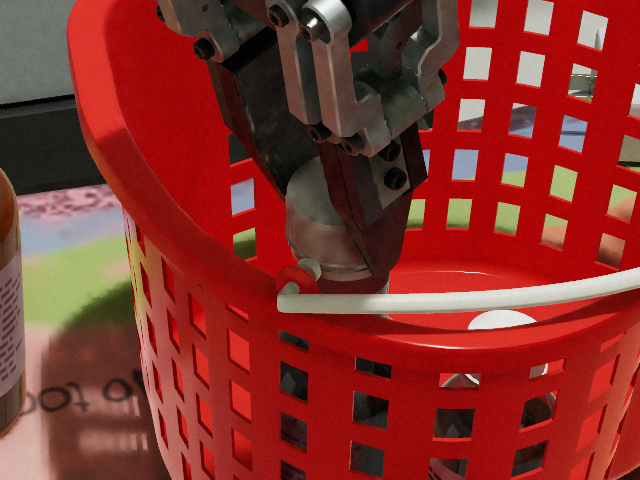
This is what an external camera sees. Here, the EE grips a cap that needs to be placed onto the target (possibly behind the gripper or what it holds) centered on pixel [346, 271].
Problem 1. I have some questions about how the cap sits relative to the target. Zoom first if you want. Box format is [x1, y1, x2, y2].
[210, 120, 410, 320]
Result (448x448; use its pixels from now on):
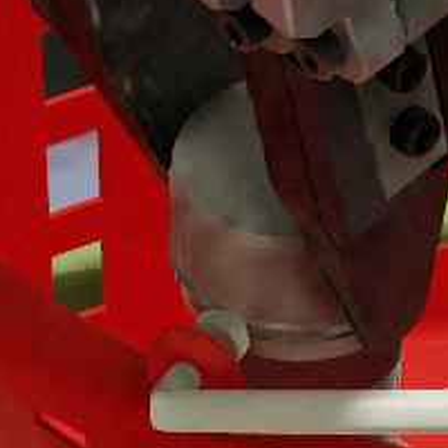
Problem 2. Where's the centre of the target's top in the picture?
(306, 339)
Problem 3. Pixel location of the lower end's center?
(306, 274)
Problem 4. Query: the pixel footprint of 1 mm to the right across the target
8.8
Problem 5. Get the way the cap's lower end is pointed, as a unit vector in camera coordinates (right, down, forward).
[0.06, 0.72, 0.69]
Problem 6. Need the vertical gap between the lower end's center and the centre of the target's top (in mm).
7.0 mm
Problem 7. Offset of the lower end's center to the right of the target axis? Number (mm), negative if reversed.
-0.5
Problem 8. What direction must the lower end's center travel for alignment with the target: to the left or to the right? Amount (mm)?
right, 0.5 mm
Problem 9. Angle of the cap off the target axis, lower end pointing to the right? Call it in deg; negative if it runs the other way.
6
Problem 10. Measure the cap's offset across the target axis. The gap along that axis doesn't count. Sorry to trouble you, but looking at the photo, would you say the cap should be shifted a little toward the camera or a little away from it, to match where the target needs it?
toward
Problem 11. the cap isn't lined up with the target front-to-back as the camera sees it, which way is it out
back, away from the camera
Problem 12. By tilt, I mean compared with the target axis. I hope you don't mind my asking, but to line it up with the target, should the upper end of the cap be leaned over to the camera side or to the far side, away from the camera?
Far side
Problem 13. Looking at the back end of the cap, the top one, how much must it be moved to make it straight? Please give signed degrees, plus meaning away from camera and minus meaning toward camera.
+6°
